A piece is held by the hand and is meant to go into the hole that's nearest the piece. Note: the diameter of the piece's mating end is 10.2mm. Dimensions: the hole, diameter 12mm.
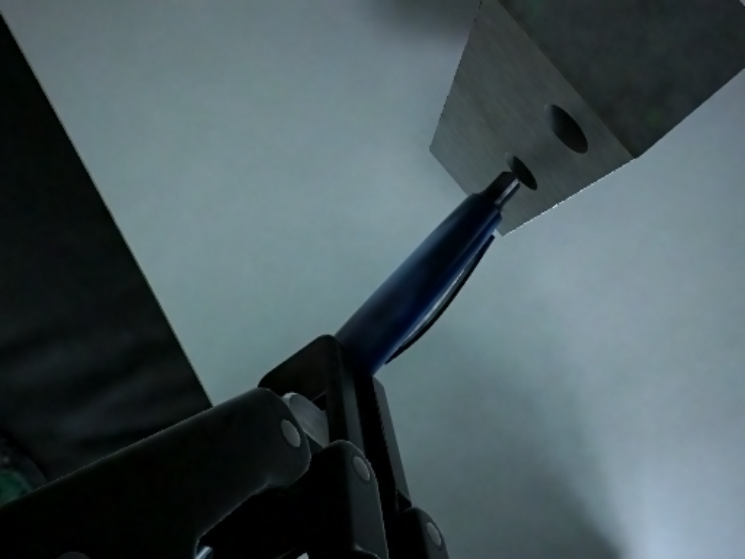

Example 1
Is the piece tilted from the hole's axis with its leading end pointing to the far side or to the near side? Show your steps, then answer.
If it were straight, the piece would be seen about 74° from end-on
It's seen about 66° from end-on
Its rear end leans 74 - 66 = 8° to the near side, so its leading end points to the far side
So: far side
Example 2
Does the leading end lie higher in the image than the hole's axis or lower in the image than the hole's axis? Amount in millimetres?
0.2 mm higher
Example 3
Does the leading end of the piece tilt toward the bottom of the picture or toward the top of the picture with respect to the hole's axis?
up
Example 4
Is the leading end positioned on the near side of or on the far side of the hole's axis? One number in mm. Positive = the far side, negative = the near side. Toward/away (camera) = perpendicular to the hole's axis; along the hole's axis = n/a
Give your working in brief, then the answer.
Leading end at (514, 175), hole at (520, 171)
Gap along the axis ≈ 3.0 mm
Pushed straight in, it lands at (523, 167)
Its miss has a component of 4.6 px to the near side
Scale that way ≈ 1.21 px/mm
Offset = 4.6 / 1.21 = 3.8 mm
So: -3.8
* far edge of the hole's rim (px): (515, 175)
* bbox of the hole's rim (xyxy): [504, 152, 537, 190]
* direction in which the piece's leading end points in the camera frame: [0.66, -0.73, 0.18]
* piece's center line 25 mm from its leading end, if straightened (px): (435, 241)
